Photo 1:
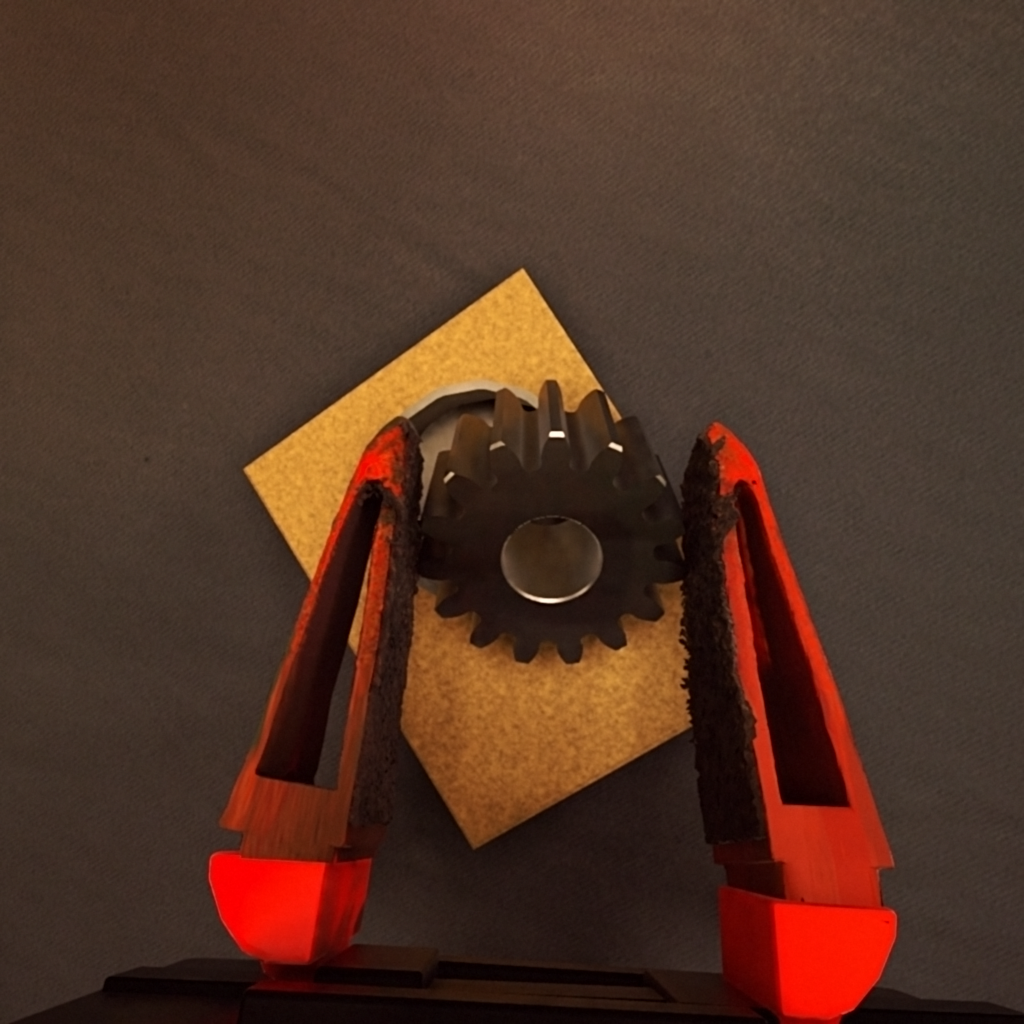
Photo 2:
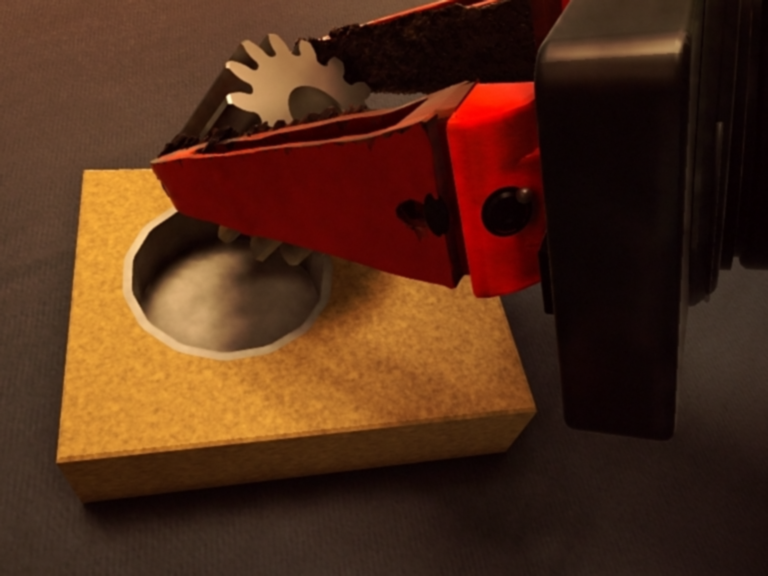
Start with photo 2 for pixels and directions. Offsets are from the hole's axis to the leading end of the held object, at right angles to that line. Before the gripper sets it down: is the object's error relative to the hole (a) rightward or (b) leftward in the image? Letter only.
a
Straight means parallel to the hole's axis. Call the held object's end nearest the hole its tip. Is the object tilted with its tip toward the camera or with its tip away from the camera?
It's tilted 6° with its tip away from the camera.
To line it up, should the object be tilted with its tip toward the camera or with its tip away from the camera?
Tilt it 6° with its tip toward the camera.
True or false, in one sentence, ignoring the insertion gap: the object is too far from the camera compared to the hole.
True, it is too far from the camera.
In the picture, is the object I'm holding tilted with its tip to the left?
Yes
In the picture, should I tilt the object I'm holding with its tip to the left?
No
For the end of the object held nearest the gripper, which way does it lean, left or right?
right
